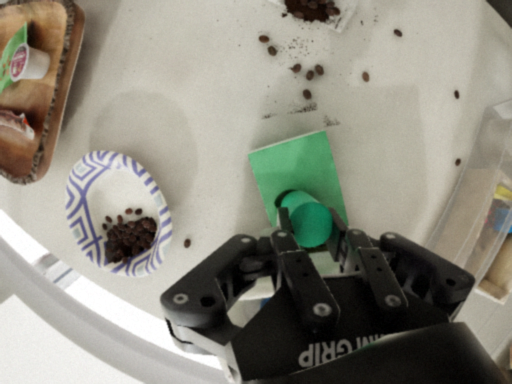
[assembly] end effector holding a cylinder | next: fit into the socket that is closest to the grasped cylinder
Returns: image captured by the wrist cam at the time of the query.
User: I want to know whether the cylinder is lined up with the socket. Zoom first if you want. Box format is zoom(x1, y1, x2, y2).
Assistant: zoom(240, 160, 340, 260)
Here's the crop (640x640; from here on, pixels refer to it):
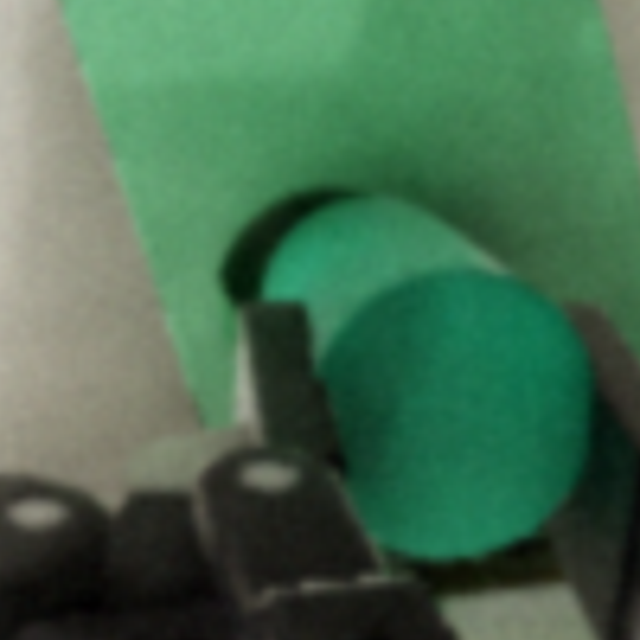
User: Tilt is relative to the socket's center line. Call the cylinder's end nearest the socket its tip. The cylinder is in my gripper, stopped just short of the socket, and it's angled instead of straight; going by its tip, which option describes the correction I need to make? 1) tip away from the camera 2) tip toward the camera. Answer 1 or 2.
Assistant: 2
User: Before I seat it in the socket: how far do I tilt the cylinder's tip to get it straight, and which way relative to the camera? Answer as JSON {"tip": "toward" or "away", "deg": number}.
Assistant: {"tip": "toward", "deg": 6}
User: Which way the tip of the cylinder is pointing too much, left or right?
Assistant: It points too much to the left.
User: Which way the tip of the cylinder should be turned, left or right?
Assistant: It should be turned to the right.
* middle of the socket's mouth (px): (327, 296)
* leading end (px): (368, 303)
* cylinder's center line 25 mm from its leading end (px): (398, 342)
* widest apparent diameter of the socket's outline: 221 px
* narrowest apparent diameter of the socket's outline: 209 px
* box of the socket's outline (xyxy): [217, 188, 436, 399]
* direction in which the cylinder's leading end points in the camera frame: [0.03, -0.12, 0.99]
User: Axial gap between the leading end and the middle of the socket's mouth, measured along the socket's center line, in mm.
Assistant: Unclear at this size: probably 0 to 22 mm. A closer look would help.
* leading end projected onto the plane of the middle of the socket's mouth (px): (364, 294)
